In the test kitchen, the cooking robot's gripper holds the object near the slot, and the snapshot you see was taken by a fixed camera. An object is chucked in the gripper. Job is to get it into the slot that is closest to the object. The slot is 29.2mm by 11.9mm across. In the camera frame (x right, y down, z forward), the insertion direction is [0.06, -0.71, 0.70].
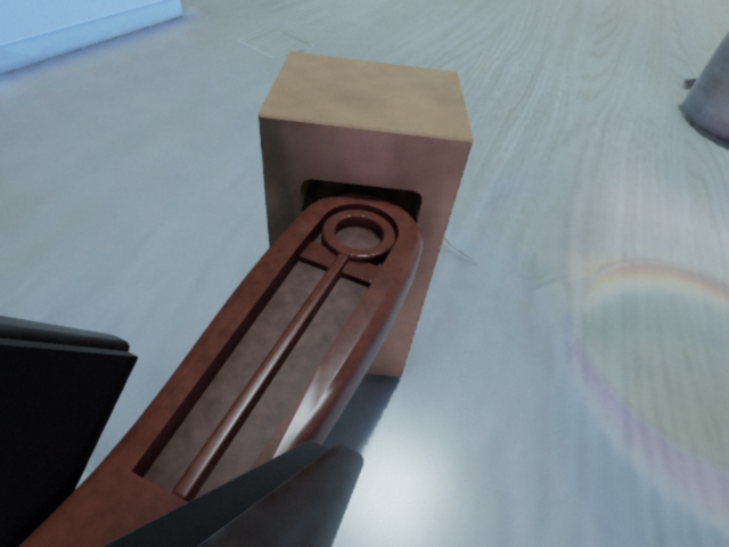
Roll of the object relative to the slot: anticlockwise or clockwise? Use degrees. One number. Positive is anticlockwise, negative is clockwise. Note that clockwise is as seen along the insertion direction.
0

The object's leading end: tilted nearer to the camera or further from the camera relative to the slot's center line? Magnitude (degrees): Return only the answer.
1 degree further
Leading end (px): (380, 212)
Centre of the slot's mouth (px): (360, 205)
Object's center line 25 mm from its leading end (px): (335, 277)
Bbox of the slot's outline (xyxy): [300, 178, 424, 230]
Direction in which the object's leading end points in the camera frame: [0.39, -0.63, 0.67]
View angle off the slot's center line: 37 degrees
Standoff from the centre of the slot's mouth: 1.6 mm
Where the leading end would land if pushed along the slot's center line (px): (380, 208)
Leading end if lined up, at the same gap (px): (360, 209)
